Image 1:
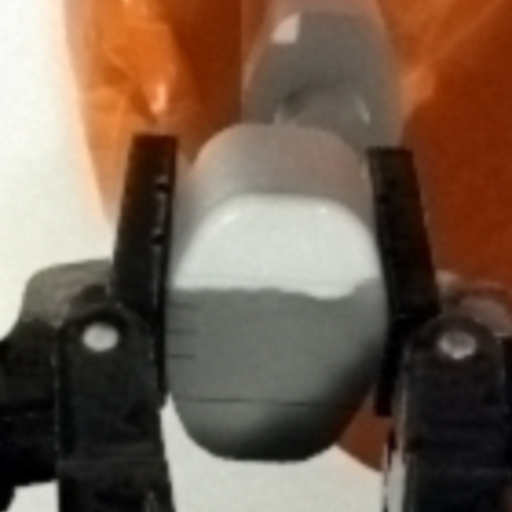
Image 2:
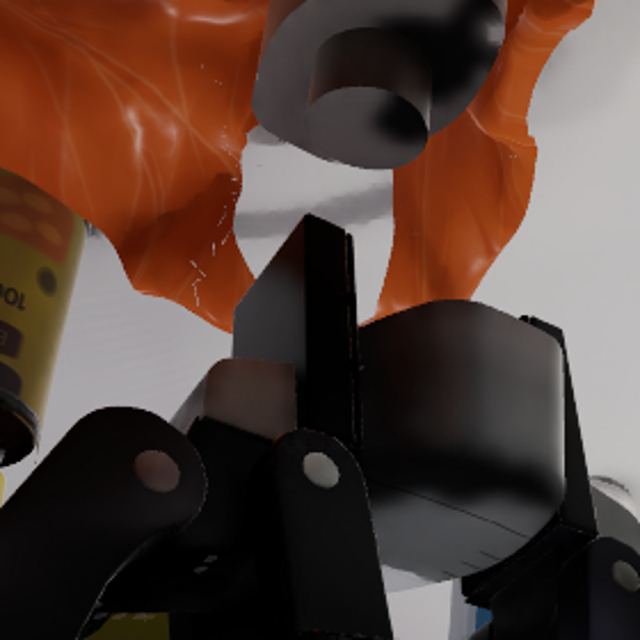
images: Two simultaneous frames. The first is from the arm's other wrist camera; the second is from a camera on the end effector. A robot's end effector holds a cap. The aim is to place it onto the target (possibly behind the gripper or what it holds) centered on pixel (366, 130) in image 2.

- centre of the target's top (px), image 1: (326,150)
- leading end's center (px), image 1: (268,259)
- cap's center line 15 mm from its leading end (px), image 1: (272,319)
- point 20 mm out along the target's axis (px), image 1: (335,203)
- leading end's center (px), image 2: (413,391)
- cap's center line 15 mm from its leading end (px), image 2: (407,490)
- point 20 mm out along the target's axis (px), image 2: (354,240)
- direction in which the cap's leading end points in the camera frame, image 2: [0.03, -0.86, 0.52]
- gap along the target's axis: 39.5 mm
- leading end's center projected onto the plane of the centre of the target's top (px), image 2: (430,165)
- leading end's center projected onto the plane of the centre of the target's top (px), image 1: (262,144)
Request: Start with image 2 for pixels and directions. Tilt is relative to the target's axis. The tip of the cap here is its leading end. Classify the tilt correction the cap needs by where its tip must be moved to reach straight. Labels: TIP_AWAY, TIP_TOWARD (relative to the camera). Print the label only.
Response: TIP_TOWARD
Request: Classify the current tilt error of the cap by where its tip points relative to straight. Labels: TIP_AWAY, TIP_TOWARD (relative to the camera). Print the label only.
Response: TIP_AWAY
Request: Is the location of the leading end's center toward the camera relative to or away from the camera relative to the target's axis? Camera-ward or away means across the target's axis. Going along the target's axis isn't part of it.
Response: away
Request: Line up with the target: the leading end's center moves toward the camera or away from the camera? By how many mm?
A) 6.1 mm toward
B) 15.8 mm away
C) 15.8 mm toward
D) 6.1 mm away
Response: A
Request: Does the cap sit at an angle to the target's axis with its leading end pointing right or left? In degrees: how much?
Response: 1.0 degrees left
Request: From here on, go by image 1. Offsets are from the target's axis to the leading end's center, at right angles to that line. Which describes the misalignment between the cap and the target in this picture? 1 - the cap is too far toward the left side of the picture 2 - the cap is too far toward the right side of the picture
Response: 1
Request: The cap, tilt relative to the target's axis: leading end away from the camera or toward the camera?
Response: toward
